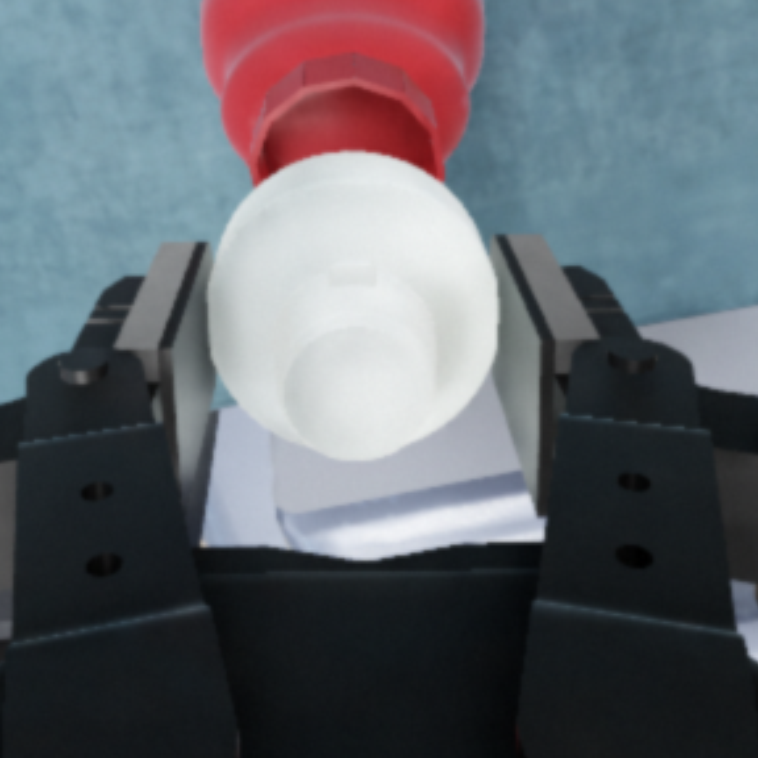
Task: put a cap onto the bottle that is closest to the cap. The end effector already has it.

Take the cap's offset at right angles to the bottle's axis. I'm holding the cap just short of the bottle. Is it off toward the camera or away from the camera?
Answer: It's off away from the camera.
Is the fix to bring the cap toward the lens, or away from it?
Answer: Toward the lens, 2.1 mm.
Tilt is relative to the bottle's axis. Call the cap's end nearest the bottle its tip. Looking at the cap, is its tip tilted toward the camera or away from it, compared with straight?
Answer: away
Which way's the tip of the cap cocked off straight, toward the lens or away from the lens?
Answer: Away
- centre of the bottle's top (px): (347, 169)
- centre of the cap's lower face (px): (350, 281)
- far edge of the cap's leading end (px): (355, 405)
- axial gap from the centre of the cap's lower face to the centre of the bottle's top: 34.2 mm
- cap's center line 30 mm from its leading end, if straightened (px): (355, 409)
